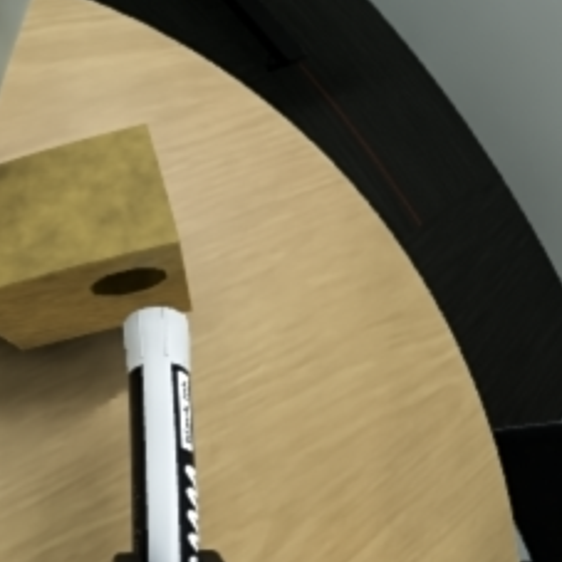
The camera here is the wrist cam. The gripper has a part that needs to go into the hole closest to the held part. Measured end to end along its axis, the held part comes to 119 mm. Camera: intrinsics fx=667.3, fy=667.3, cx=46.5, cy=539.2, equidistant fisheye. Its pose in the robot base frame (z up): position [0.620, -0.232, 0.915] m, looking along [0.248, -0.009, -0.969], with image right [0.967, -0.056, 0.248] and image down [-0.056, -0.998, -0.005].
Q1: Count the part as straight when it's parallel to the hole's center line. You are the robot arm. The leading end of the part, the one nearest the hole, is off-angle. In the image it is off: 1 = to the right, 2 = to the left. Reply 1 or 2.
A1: 1

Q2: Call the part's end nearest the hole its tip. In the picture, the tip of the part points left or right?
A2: right

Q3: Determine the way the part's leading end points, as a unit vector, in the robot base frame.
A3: [0.14, 0.96, -0.23]

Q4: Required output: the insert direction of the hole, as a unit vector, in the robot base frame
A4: [-0.14, 0.99, 0.00]

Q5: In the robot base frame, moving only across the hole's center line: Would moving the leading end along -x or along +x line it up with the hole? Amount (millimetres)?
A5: -x, 7 mm

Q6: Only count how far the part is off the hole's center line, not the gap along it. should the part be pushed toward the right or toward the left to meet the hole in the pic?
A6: toward the left

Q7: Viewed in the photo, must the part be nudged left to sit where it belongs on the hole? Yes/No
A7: Yes

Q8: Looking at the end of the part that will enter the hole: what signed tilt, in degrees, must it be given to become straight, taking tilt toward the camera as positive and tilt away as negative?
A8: 19°

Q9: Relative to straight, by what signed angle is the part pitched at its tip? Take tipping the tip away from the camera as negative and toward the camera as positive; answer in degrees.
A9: -19°

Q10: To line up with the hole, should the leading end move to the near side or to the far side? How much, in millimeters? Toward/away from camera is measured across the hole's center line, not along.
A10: Hard to tell from this view: somewhere between 11 mm to the near side and 0 mm. I'd look again from closer, or from another side.
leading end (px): (155, 324)
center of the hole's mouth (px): (128, 282)
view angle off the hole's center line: 72 degrees
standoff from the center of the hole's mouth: 13 mm
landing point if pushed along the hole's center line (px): (146, 283)
